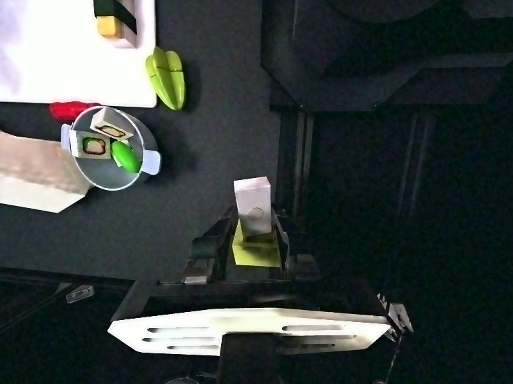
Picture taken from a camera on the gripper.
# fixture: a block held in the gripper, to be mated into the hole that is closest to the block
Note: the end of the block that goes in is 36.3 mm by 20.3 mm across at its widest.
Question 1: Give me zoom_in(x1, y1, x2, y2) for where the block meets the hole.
zoom_in(200, 160, 300, 260)
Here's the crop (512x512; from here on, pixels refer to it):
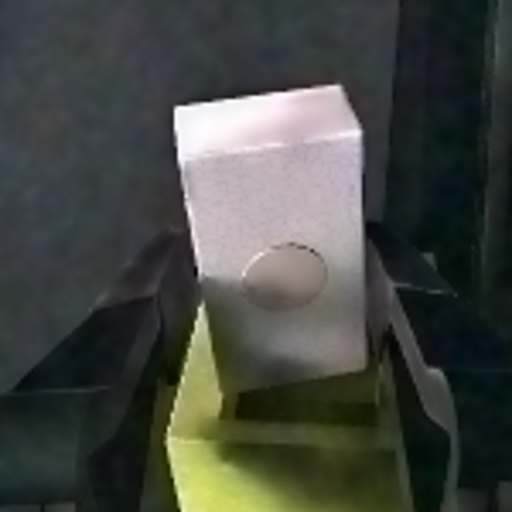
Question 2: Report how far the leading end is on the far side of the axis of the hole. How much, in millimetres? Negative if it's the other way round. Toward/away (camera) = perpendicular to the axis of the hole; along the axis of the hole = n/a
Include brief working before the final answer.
Leading end at [288, 352], hole at [301, 387]
Gap along the axis ≈ 1.4 mm
Pushed straight in, it lands at [288, 356]
Its miss has a component of 31.3 px away from the camera
Scale that way ≈ 3.14 px/mm
Offset = 31.3 / 3.14 = 10.0 mm
So: +10.0
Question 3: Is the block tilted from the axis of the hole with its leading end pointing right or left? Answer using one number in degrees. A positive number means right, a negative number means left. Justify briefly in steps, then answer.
Leading end at [288, 352]
50 mm back along its center line: [272, 194]
If it were straight, that would be at [276, 193]
The difference has a component of 4.4 px left
At about 4.62 px/mm, that's 4.4 / 4.62 = 1.0 mm
Its tail end leans asin(1.0 / 50) = 1° that way, so its leading end points right
So: +1
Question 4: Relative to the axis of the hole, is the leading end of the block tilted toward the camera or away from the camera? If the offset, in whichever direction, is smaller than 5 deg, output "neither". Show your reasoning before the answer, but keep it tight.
Leading end at [288, 352]
50 mm back along its center line: [272, 194]
If it were straight, that would be at [276, 193]
The difference has a component of 0.6 px toward the camera
At about 2.74 px/mm, that's 0.6 / 2.74 = 0.2 mm
Its tail end leans asin(0.2 / 50) = 0° that way
So: neither
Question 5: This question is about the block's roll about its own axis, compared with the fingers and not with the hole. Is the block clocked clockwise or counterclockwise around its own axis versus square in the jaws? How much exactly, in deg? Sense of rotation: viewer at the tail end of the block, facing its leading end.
9 deg counterclockwise
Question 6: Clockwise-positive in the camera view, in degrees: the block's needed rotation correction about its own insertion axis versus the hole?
15°
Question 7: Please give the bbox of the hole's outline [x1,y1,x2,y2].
[218, 351, 378, 427]
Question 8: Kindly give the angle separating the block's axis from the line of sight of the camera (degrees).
42
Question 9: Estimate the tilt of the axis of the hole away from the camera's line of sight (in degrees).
40
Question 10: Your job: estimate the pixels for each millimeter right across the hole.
4.1
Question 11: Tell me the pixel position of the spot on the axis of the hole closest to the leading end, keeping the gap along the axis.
[301, 383]
